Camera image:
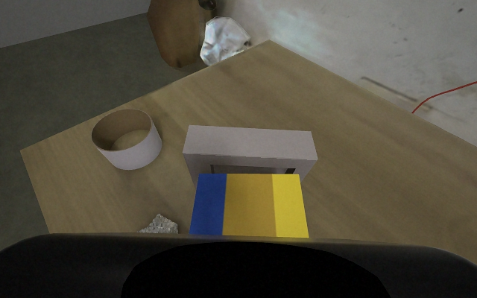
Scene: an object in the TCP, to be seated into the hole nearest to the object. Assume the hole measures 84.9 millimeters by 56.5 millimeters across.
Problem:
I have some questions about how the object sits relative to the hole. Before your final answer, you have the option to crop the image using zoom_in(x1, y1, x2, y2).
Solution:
zoom_in(130, 78, 350, 298)
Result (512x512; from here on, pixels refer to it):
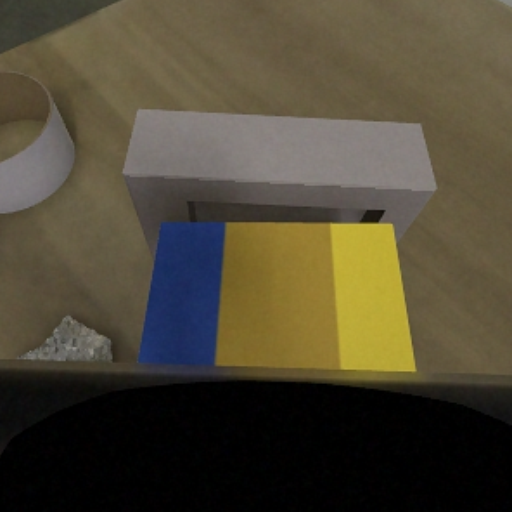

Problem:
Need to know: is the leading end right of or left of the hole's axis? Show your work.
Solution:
Leading end at [275, 252], hole at [280, 235]
Gap along the axis ≈ 18.3 mm
Pushed straight in, it lands at [275, 213]
Its miss has a component of 4.7 px left
Scale that way ≈ 2.18 px/mm
Offset = 4.7 / 2.18 = 2.2 mm
So: Left

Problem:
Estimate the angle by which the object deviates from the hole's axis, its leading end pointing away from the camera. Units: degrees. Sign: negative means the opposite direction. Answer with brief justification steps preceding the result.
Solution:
If it were straight, the object would be seen about 66° from end-on
It's seen about 68° from end-on
Its tail end leans 68 - 66 = 2° away from the camera, so its leading end points towards the camera
So: -2

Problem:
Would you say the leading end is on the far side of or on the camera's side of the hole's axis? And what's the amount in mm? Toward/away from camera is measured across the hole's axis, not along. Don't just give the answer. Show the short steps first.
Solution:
Leading end at [275, 252], hole at [280, 235]
Gap along the axis ≈ 18.3 mm
Pushed straight in, it lands at [275, 213]
Its miss has a component of 21.5 px towards the camera
Scale that way ≈ 1.02 px/mm
Offset = 21.5 / 1.02 = 21.1 mm
So: Camera's side, 21.1 mm

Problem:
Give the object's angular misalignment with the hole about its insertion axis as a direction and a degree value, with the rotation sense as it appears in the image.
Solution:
anticlockwise 6 deg

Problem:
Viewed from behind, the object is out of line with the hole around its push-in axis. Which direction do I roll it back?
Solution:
Clockwise

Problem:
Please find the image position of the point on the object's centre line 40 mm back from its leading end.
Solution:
[275, 356]

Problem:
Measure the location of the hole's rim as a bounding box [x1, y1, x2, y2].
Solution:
[186, 200, 386, 262]

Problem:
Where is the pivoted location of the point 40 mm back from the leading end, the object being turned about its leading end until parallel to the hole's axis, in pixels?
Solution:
[275, 356]
